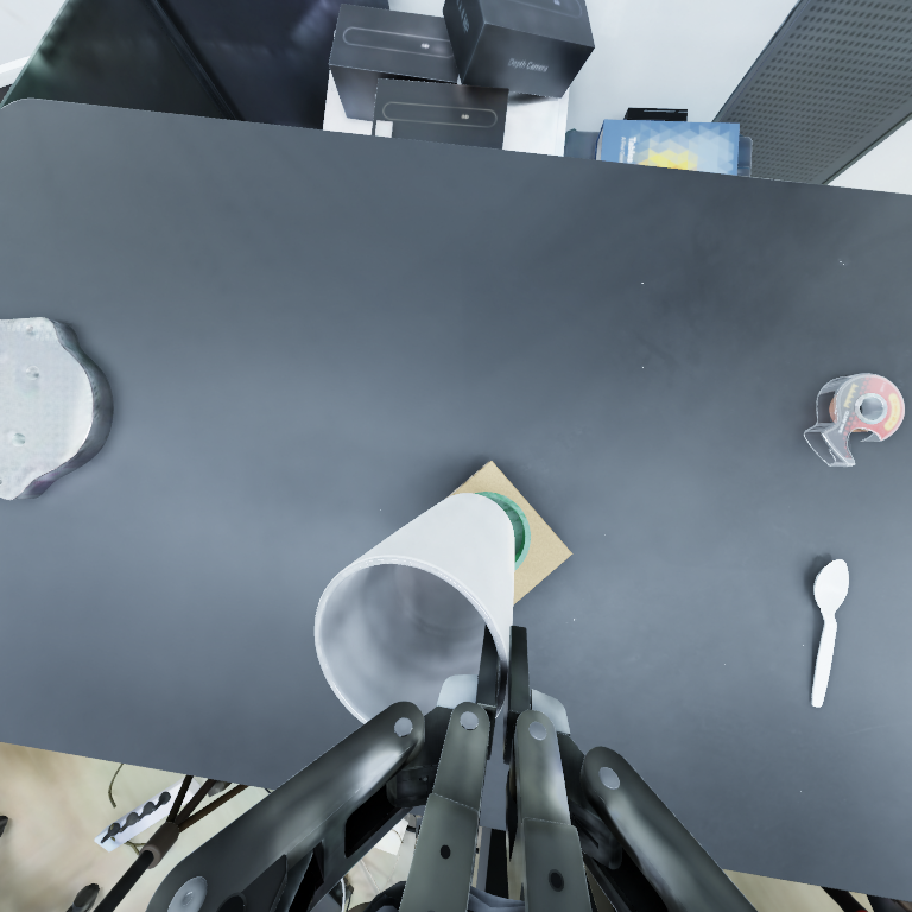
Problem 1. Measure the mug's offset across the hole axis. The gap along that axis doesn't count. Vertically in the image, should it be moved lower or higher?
Lower
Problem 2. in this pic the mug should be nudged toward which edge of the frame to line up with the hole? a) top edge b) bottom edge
b
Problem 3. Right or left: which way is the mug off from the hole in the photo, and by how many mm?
Left, 15.6 mm
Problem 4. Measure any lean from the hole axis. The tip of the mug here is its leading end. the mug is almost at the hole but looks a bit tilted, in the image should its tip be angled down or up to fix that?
its tip should be angled down.
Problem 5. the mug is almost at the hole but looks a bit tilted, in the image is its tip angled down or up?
its tip is angled up.
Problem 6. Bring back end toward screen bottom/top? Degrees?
Toward screen top, 10°
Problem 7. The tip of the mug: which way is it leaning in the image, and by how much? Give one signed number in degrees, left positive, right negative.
-13°
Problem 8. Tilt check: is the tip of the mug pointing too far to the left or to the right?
right
